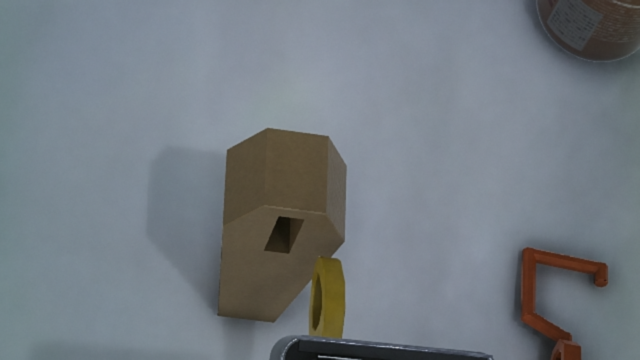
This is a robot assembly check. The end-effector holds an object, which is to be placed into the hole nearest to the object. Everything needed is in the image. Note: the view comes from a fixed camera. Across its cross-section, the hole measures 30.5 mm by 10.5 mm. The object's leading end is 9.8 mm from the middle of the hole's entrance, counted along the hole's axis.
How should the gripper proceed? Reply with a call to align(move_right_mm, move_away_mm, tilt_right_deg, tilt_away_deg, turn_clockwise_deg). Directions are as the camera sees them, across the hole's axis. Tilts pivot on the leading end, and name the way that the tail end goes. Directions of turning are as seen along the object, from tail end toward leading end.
align(-17.4, -2.0, -2, 3, -1)
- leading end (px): (326, 260)
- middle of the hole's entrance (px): (283, 235)
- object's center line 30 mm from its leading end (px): (326, 326)
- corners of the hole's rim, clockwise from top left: (278, 216), (304, 219), (288, 253), (263, 250)
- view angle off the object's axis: 60°
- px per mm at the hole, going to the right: 2.5
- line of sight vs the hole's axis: 62°
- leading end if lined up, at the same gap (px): (283, 257)
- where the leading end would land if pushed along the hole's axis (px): (327, 239)
